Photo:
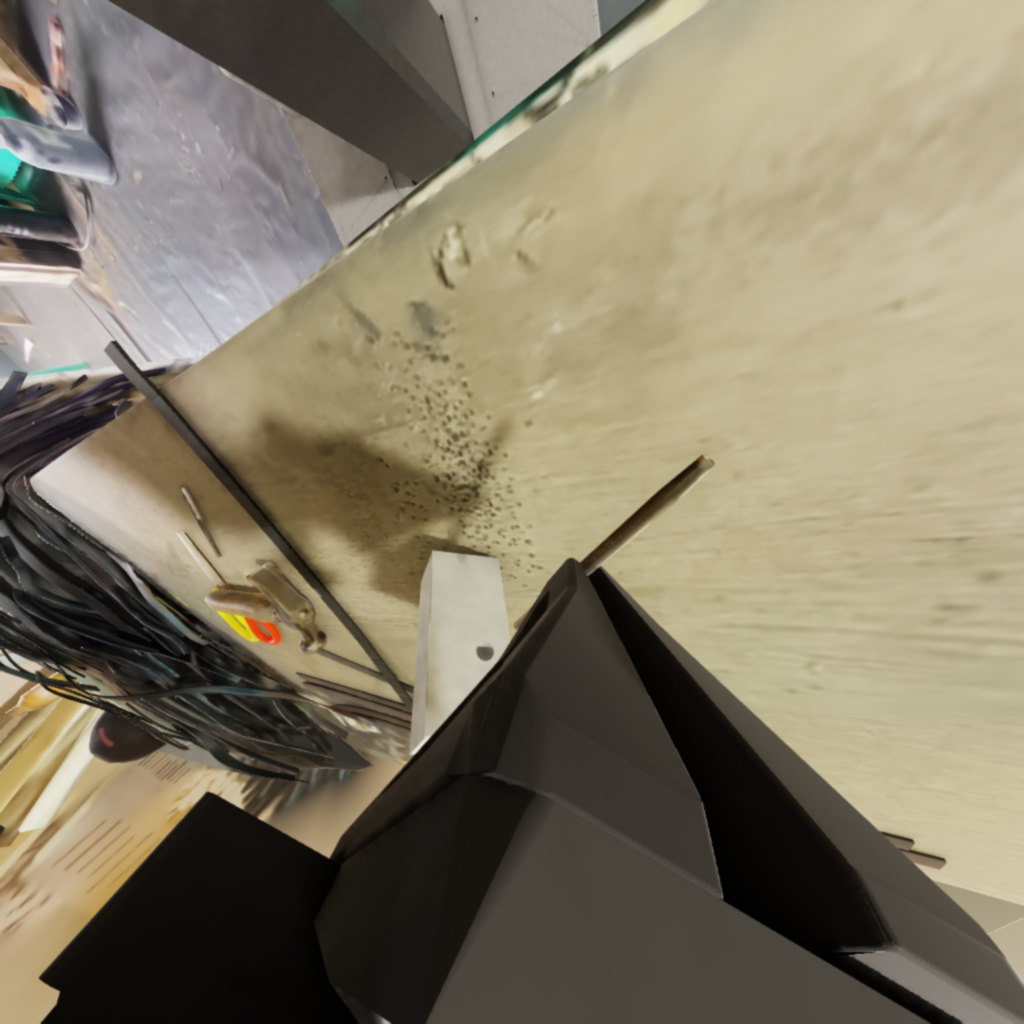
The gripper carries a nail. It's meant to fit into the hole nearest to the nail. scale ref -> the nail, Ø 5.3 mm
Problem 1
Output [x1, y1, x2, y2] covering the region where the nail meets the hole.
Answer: [440, 580, 540, 680]
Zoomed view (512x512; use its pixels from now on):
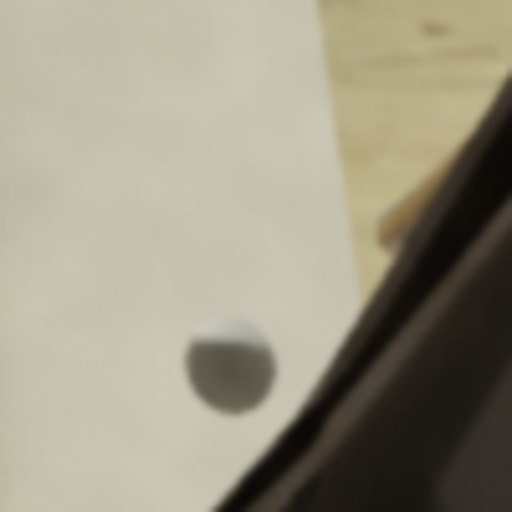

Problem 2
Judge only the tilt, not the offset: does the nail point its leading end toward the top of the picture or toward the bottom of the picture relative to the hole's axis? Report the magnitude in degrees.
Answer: Unclear from this view: somewhere between 24.0° up and 19.0° down. A closer look or another angle would help.

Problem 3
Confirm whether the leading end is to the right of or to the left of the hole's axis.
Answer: Right

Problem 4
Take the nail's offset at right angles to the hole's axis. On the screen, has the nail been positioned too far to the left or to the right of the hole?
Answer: It has been positioned too far to the right.

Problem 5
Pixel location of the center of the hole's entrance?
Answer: (231, 364)

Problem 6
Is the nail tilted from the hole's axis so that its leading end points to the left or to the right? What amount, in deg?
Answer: Can't tell exactly from this view: somewhere between 15.0° left and 27.0° right. I'd look again from closer, or from another side.

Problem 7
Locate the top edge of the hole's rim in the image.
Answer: (234, 316)

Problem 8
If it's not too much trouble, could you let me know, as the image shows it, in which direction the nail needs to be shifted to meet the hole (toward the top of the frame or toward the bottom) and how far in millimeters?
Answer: Toward the top of the frame, 1.3 mm

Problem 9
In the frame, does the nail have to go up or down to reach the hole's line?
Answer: It has to go up in the frame.

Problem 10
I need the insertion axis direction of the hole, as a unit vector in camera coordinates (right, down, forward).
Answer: [-0.38, 0.69, 0.62]

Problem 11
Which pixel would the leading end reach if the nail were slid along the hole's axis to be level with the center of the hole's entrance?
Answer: (271, 385)

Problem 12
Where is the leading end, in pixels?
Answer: (400, 239)
